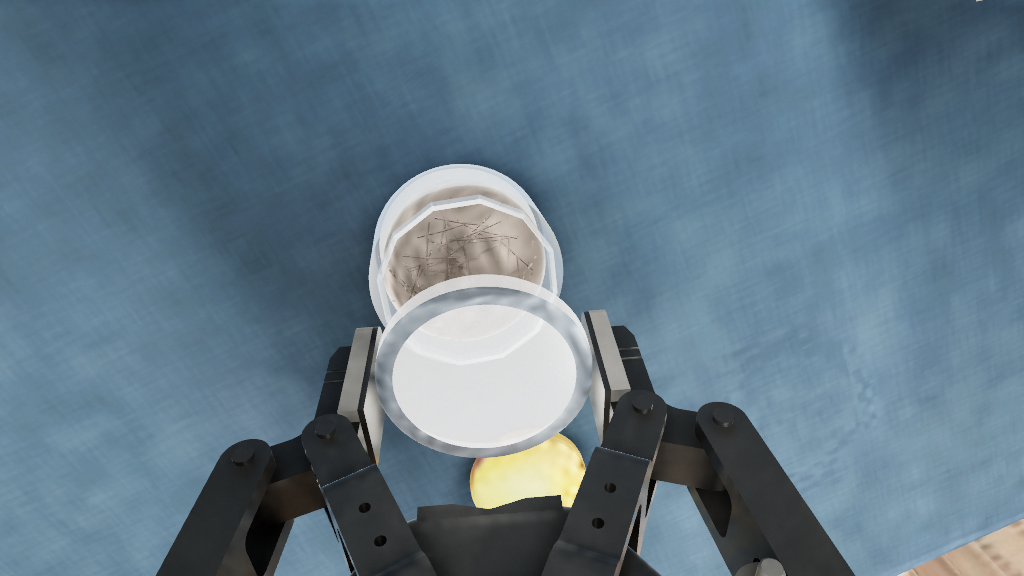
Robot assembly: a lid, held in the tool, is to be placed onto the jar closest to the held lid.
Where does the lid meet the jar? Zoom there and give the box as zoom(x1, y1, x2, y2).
zoom(180, 130, 610, 560)
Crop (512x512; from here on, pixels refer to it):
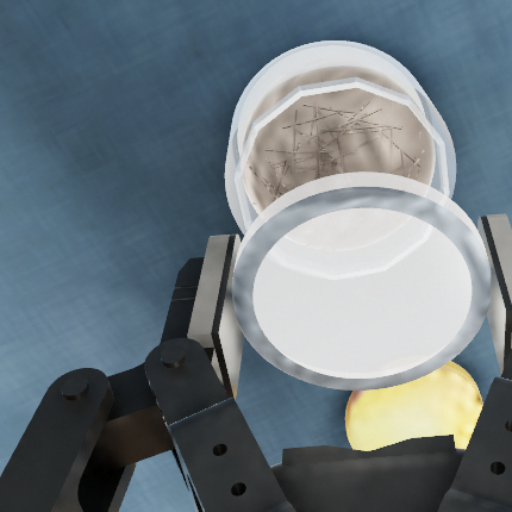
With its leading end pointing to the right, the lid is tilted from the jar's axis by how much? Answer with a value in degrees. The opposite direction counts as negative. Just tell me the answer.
6
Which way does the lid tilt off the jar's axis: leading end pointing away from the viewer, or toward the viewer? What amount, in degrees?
7 degrees toward
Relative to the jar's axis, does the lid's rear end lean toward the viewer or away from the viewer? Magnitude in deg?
7 degrees away
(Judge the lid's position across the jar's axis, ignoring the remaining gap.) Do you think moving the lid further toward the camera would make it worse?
No
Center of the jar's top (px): [344, 186]
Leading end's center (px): [362, 280]
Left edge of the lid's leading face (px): [238, 301]
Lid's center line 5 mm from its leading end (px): [363, 293]
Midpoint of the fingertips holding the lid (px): [361, 256]
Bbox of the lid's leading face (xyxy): [235, 172, 487, 372]
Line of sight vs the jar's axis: 25 degrees
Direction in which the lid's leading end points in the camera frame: [-0.07, -0.52, 0.85]
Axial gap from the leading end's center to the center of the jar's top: 18.1 mm
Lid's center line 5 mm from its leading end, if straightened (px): [364, 291]
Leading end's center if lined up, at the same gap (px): [351, 217]
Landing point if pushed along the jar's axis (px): [354, 245]
